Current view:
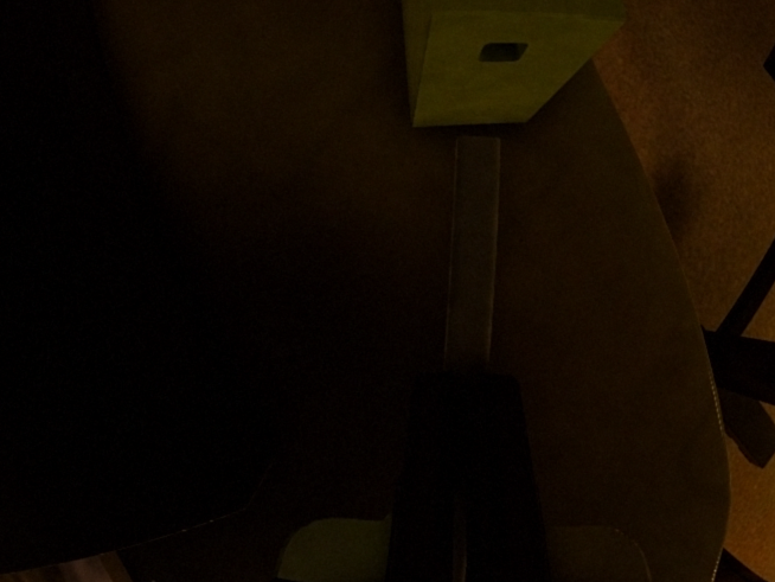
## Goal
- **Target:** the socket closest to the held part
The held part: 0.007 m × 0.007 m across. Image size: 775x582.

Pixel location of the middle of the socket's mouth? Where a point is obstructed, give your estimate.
(502, 52)

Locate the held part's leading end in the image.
(477, 141)

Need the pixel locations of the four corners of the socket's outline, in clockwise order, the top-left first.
(484, 42), (530, 43), (517, 61), (476, 62)

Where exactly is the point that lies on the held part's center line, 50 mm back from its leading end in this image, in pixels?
(459, 433)

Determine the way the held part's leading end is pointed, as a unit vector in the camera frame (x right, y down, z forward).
[0.06, -1.00, 0.08]

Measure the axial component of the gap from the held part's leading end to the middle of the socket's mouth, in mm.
15 mm

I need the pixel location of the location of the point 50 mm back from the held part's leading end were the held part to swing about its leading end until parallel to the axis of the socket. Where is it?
(499, 434)

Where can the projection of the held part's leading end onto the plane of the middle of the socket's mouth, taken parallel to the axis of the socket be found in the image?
(468, 61)

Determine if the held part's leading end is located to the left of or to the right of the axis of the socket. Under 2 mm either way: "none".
left

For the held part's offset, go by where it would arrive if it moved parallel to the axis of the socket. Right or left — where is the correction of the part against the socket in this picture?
Right

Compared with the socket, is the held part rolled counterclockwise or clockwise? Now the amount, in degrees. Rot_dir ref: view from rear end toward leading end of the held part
counterclockwise, 5 degrees

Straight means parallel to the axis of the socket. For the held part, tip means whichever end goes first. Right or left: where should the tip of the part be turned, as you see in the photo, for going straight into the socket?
left

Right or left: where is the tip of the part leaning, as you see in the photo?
right

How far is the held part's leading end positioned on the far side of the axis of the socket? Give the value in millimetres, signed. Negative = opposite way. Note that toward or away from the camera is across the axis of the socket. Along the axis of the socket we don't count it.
2

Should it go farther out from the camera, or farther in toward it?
Farther in toward the camera, 2 mm.

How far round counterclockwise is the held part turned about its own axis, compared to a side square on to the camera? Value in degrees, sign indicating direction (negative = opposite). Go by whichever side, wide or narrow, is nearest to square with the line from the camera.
-6
